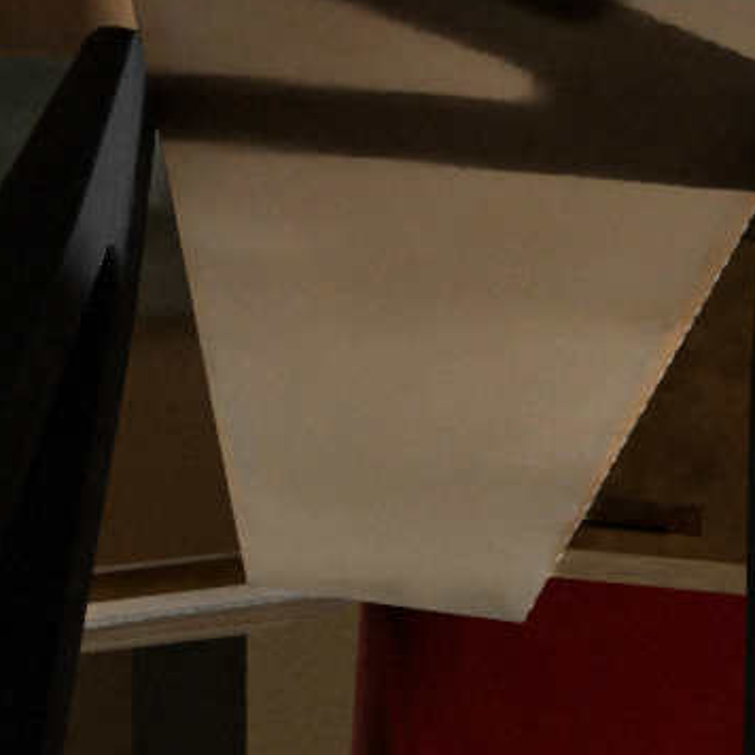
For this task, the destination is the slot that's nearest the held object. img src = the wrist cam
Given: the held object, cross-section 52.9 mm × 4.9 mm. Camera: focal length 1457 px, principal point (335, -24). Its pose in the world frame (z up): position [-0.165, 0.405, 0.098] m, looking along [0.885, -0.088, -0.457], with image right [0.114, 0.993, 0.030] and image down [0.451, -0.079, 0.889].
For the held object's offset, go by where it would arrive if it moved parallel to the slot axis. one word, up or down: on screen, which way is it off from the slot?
down
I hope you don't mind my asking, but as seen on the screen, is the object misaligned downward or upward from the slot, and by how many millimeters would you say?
Downward, 15.0 mm
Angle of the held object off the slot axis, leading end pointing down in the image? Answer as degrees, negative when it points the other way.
6
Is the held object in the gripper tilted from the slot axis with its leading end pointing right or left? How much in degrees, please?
left, 1 degree
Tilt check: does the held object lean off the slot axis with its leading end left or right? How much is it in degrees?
left, 1 degree
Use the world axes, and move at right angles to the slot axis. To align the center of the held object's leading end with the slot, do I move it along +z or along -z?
-z
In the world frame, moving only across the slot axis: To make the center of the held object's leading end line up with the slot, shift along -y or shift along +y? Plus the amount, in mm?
+y, 35.5 mm
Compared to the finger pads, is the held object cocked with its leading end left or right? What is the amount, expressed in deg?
0 degrees
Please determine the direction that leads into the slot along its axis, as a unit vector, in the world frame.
[0.99, -0.10, 0.00]
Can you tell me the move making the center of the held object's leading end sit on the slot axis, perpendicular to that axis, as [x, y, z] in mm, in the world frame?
[3.6, 35.5, -13.9]
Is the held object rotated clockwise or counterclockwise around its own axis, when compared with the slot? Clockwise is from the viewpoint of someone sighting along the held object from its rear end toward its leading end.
clockwise
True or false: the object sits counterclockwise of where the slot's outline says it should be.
False.
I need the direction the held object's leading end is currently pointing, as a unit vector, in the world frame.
[0.99, -0.11, 0.10]
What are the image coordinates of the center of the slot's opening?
(563, 509)
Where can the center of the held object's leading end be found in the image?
(385, 591)
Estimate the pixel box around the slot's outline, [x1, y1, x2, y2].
[426, 481, 702, 537]
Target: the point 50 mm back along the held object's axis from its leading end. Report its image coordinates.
(393, 531)
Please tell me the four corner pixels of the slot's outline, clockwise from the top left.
(428, 481), (701, 506), (702, 537), (426, 511)
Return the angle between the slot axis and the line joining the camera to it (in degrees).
10 degrees
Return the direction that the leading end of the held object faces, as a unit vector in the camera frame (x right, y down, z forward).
[0.00, 0.55, 0.84]
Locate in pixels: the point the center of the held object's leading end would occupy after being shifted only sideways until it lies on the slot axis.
(564, 508)
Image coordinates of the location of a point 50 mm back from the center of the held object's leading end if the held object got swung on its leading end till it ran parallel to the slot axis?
(391, 565)
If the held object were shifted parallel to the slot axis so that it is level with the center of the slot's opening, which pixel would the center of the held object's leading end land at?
(385, 591)
